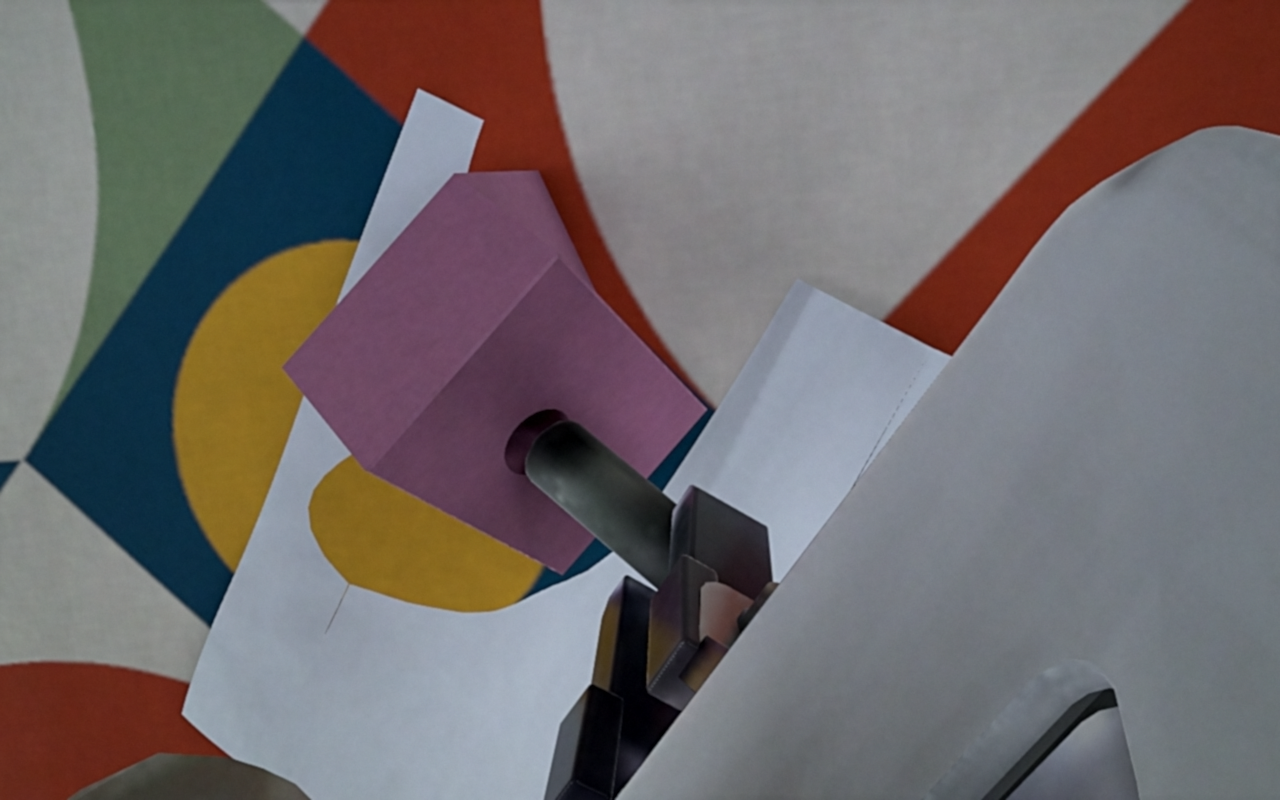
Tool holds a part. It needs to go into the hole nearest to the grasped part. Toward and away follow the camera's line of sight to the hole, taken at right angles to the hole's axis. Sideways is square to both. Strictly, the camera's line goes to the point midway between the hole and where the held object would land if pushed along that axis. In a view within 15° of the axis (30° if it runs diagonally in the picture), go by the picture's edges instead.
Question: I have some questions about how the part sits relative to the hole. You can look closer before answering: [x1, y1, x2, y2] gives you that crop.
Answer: [450, 320, 700, 570]
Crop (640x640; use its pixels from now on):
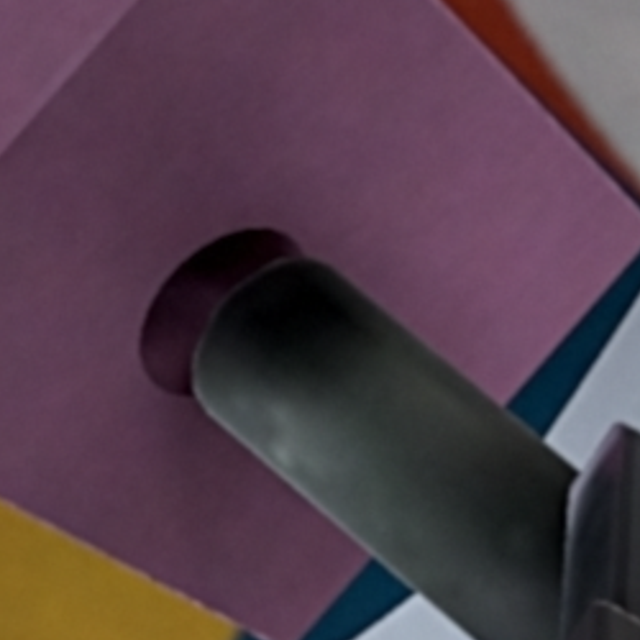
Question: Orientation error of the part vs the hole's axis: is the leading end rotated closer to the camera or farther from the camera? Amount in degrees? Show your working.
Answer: If it were straight, the part would be seen about 51° from end-on
It's seen about 72° from end-on
Its tail end leans 72 - 51 = 21° farther from the camera, so its leading end points closer to the camera
So: 21° closer
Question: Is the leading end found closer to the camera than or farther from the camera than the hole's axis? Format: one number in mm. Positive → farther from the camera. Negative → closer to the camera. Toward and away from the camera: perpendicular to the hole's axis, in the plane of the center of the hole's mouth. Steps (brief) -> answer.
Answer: Leading end at (229, 304), hole at (226, 313)
Gap along the axis ≈ 1.0 mm
Pushed straight in, it lands at (222, 297)
Its miss has a component of 13.5 px closer to the camera
Scale that way ≈ 7.7 px/mm
Offset = 13.5 / 7.7 = 1.8 mm
So: -1.8
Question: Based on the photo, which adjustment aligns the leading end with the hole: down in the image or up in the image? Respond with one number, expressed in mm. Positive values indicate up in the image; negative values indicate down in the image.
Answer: -0.7
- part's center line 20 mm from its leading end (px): (413, 459)
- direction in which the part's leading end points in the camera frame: [-0.75, -0.60, 0.27]
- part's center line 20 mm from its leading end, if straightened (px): (375, 446)
